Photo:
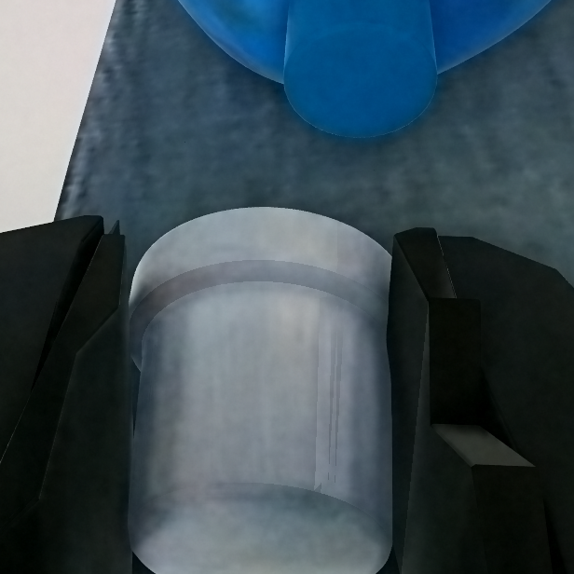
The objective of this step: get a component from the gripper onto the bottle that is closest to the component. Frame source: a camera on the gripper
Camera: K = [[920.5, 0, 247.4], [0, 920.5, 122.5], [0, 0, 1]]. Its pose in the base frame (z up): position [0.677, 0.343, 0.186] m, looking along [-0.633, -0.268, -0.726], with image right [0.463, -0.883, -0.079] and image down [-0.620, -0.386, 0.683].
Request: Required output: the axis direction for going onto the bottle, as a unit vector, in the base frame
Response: [0.00, 0.00, -1.00]
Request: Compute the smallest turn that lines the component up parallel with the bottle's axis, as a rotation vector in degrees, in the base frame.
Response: [-1, -2, 0]
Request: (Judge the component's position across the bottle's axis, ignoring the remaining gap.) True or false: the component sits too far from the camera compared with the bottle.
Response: True
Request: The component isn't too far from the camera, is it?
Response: Yes, it is.
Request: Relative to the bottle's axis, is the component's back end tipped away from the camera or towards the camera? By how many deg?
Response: towards, 1.1 degrees
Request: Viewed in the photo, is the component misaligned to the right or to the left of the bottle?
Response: Left
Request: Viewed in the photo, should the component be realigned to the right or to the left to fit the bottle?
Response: Right
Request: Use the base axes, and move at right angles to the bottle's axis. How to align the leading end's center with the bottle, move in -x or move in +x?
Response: +x
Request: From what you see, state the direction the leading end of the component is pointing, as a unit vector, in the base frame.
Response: [-0.03, 0.01, -1.00]
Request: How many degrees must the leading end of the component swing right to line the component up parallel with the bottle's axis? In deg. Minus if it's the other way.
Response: 1.2
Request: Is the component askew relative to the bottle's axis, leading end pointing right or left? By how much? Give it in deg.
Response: left, 1.2 degrees
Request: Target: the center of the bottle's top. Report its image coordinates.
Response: [359, 84]
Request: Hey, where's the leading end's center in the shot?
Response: [269, 296]
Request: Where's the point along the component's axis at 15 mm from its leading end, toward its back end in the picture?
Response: [262, 446]
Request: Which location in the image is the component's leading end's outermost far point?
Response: [271, 373]
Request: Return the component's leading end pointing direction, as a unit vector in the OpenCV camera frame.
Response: [0.06, -0.67, 0.74]
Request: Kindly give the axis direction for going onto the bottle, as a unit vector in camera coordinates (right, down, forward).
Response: [0.08, -0.68, 0.73]
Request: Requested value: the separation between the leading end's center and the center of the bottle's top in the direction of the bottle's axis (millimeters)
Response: 19.6 mm
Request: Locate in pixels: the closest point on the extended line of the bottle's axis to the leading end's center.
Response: [361, 234]
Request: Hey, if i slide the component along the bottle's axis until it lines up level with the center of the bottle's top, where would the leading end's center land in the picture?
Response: [280, 148]
